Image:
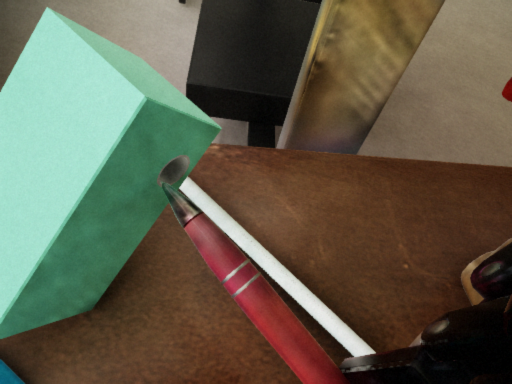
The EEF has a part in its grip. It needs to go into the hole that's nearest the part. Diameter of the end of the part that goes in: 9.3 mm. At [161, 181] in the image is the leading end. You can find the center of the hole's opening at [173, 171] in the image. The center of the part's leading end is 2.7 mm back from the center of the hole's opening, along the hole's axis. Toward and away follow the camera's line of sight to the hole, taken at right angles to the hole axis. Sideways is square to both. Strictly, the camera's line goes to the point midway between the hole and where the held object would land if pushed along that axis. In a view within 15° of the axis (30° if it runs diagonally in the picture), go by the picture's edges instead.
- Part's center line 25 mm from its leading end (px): [210, 241]
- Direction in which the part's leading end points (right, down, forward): [-0.65, -0.75, 0.15]
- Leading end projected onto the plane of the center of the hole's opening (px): [156, 176]
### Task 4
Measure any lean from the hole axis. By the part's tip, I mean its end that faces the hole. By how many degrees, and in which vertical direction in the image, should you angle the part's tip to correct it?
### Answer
6° down
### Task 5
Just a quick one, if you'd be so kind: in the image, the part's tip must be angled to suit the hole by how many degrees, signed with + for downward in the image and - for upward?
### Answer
+6°
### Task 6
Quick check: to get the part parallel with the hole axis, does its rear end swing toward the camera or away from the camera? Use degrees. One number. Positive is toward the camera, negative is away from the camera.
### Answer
11
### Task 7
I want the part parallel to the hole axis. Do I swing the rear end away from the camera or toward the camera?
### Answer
Toward
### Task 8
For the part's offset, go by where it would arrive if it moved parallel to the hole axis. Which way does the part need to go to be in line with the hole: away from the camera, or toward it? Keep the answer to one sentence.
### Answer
It needs to go away from the camera.
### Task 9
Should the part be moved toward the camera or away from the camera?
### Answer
away from the camera
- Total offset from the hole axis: 8 mm
